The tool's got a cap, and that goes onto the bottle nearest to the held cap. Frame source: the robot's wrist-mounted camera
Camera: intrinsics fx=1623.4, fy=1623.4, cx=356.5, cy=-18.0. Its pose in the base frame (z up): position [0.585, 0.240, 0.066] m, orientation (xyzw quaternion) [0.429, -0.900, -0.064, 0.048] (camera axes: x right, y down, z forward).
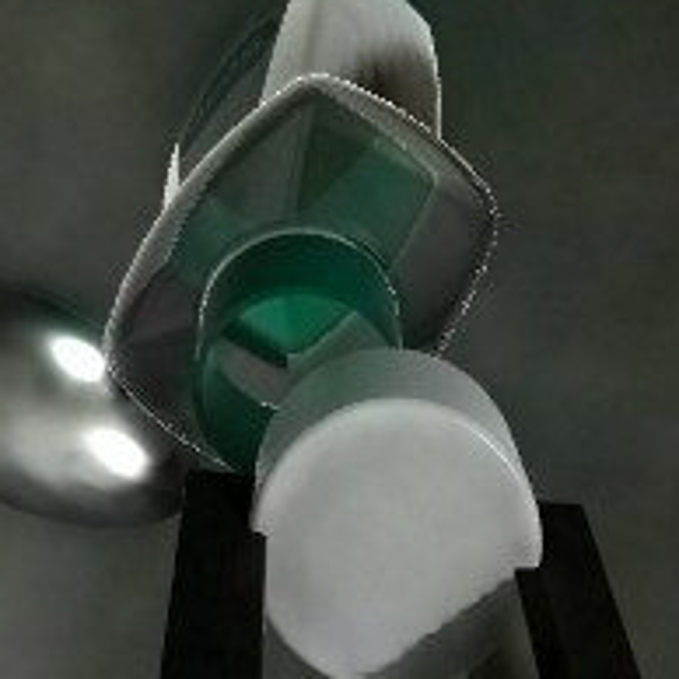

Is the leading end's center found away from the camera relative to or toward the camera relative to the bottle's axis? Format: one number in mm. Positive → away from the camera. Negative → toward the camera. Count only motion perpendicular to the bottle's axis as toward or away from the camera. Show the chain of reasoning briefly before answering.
Leading end at (387,478), bottle at (300,388)
Gap along the axis ≈ 8.4 mm
Pushed straight on, it lands at (382,437)
Its miss has a component of 53.8 px away from the camera
Scale that way ≈ 10.08 px/mm
Offset = 53.8 / 10.08 = 5.3 mm
Answer: 5.3

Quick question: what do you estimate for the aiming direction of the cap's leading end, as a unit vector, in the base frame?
[-0.14, 0.09, -0.99]

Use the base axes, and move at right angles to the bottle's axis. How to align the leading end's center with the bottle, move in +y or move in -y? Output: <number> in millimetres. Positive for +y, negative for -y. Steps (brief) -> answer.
Move right ≈ -7.5 mm, along [-0.59, -0.81, 0.00]
Move away from the camera ≈ -5.3 mm, along [-0.81, 0.59, 0.00]
y: -7.5 × -0.81 + -5.3 × 0.59 = 2.9 mm
Answer: 2.9

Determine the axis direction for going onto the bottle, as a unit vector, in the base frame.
[0.00, 0.00, -1.00]

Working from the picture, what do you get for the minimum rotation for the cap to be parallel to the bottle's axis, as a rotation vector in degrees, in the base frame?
[-5, -8, 0]

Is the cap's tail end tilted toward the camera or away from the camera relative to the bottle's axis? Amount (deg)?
Toward, 10 deg

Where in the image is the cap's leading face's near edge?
(380,347)

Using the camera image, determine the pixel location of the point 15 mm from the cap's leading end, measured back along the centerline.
(393,534)

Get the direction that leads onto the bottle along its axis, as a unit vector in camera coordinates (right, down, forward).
[-0.03, -0.16, 0.99]

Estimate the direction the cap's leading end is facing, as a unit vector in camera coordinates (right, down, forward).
[-0.01, 0.01, 1.00]

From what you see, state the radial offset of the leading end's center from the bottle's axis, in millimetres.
9.2 mm
